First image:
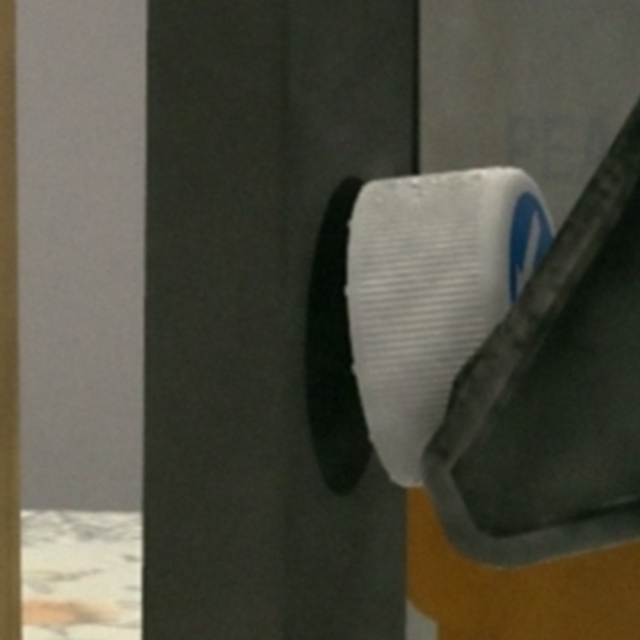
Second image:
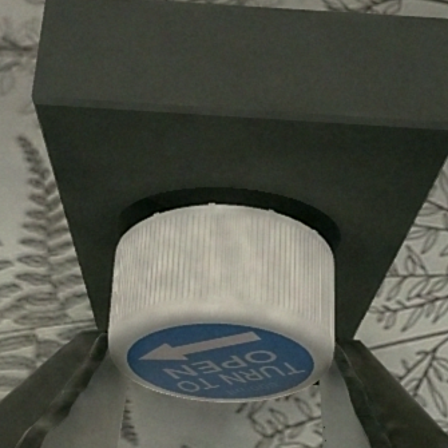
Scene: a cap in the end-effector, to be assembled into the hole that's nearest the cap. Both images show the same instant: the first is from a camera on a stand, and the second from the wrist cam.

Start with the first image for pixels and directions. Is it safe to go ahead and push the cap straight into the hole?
No. Tilt the cap's tail end 8.2 degrees down in the image, pivoting on its leading end. Then push it straight in.
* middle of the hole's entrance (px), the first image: (347, 335)
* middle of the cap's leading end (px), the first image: (386, 334)
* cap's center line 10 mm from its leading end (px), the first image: (485, 323)
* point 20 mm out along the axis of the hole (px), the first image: (546, 343)
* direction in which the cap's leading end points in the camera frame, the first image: [-0.95, 0.11, 0.28]
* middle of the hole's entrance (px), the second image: (227, 235)
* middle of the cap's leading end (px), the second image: (224, 261)
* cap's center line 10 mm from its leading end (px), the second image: (221, 326)
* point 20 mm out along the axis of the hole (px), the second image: (219, 373)
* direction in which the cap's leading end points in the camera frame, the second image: [0.05, -0.87, 0.49]
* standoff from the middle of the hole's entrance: 4.0 mm
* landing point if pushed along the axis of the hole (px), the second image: (225, 234)
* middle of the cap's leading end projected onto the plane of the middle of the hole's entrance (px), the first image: (347, 332)
